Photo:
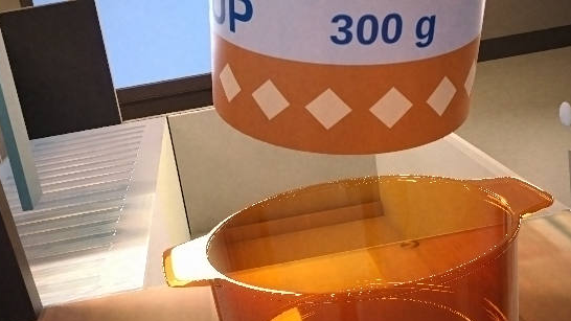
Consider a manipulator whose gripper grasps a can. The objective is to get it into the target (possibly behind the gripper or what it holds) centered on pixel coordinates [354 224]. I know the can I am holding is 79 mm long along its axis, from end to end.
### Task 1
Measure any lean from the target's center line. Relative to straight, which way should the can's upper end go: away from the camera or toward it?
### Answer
Its upper end should go away from the camera.
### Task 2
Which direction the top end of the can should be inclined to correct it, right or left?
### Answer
It should be inclined to the left.
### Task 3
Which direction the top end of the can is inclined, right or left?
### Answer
It is inclined to the right.
